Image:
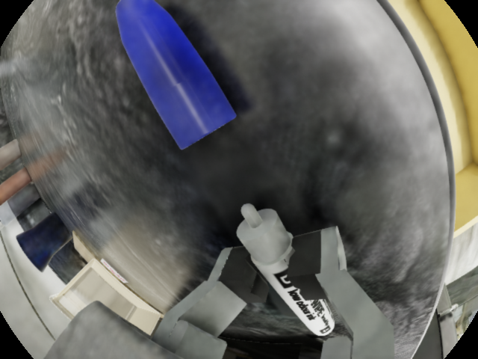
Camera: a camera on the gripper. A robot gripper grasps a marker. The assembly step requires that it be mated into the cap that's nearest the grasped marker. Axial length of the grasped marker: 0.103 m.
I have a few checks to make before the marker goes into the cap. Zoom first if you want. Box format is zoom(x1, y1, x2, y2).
zoom(80, 40, 330, 290)
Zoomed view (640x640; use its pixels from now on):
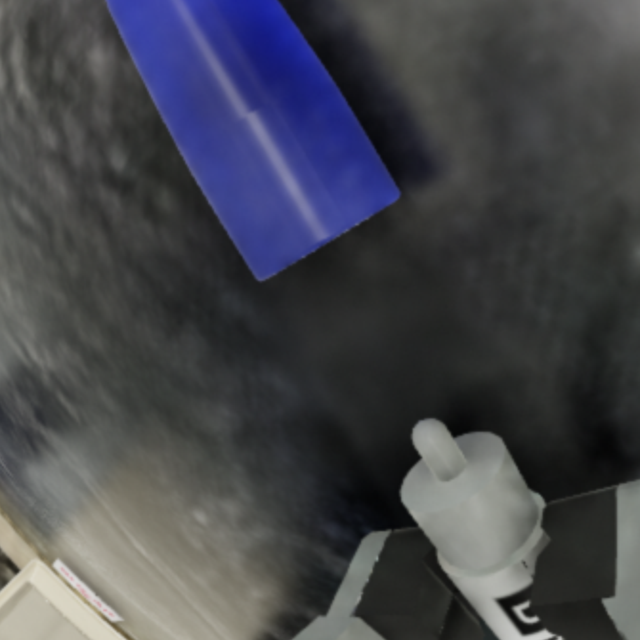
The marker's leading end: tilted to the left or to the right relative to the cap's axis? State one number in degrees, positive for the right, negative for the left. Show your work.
Leading end at (421, 422)
20 mm back along its center line: (495, 537)
If it were straight, that would be at (493, 535)
The difference has a component of 0.4 px to the right
At about 7.63 px/mm, that's 0.4 / 7.63 = 0.1 mm
Its rear end leans asin(0.1 / 20) = 0° that way
=> 0
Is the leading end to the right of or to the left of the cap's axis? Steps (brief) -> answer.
Leading end at (421, 422), cap at (329, 238)
Gap along the axis ≈ 22.1 mm
Pushed straight in, it lands at (313, 249)
Its miss has a component of 19.7 px to the left
Scale that way ≈ 9.68 px/mm
Offset = 19.7 / 9.68 = 2.0 mm
=> Left
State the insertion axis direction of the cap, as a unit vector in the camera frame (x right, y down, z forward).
[-0.49, -0.81, -0.32]
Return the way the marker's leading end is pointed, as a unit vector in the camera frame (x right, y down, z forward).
[-0.50, -0.82, -0.29]
